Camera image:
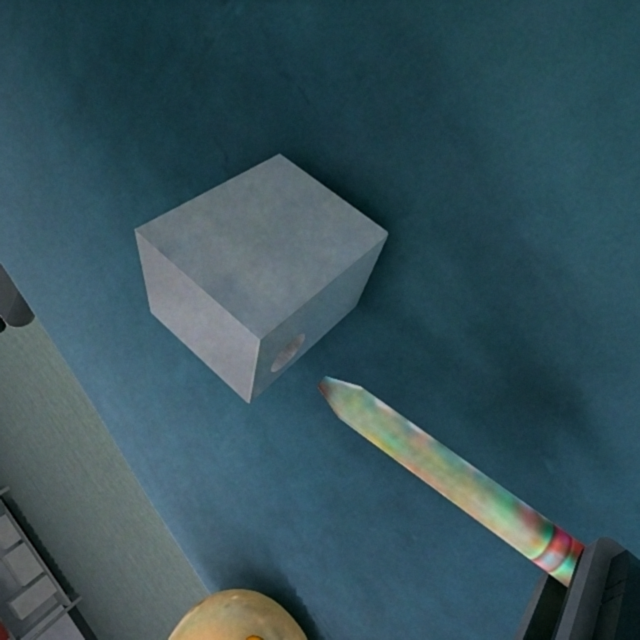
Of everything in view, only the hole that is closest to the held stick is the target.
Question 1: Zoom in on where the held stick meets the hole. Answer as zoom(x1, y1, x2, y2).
zoom(220, 260, 460, 500)
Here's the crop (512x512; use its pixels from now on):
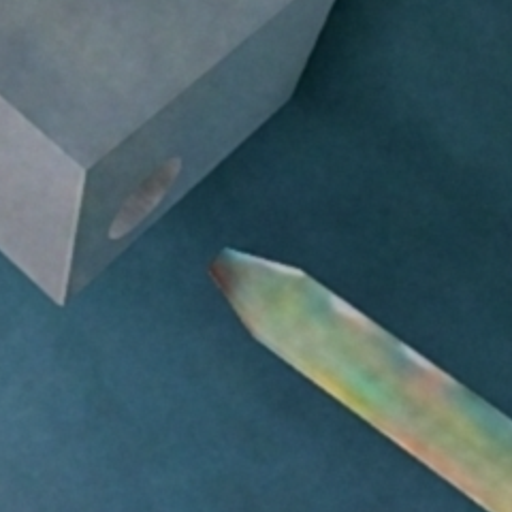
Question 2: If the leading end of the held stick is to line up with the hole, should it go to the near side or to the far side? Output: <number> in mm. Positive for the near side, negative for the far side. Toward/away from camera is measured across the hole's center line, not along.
4
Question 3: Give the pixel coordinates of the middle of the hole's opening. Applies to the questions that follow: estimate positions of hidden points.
(145, 198)
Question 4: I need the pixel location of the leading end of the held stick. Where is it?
(216, 259)
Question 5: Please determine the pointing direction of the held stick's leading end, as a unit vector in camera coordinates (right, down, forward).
[-0.80, -0.55, 0.25]
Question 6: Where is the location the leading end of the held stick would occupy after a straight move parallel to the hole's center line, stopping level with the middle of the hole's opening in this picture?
(151, 202)
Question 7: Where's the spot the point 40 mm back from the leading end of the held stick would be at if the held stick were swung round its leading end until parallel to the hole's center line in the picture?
(437, 451)
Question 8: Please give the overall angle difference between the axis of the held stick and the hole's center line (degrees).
5°
